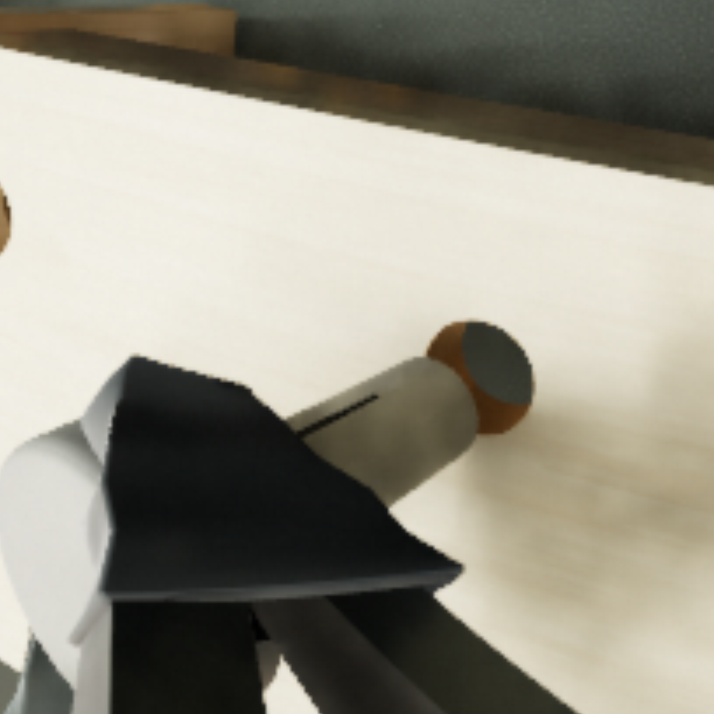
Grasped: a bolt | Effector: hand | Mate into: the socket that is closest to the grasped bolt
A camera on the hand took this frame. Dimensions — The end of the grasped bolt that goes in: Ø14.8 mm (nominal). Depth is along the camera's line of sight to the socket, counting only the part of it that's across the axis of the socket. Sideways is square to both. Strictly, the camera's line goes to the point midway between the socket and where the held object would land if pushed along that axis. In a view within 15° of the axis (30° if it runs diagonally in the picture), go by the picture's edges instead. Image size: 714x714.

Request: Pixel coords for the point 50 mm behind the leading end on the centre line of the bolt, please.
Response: (124, 581)
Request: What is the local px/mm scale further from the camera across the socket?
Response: 6.7
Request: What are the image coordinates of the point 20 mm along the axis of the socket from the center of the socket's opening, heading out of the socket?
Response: (403, 432)
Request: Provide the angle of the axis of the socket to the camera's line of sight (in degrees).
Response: 31°
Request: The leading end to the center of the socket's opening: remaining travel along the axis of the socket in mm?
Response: 3.1 mm
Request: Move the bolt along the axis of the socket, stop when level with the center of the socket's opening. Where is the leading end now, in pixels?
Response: (443, 400)
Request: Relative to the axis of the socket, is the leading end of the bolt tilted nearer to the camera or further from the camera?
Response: nearer
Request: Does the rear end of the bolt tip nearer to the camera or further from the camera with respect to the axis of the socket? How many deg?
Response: further, 11°
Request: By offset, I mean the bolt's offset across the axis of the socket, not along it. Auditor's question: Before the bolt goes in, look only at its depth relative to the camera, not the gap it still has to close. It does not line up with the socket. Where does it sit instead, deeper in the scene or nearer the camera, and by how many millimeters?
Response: Deeper in the scene, 6.1 mm
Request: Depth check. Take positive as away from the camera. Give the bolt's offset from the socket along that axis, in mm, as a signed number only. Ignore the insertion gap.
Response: +6.1
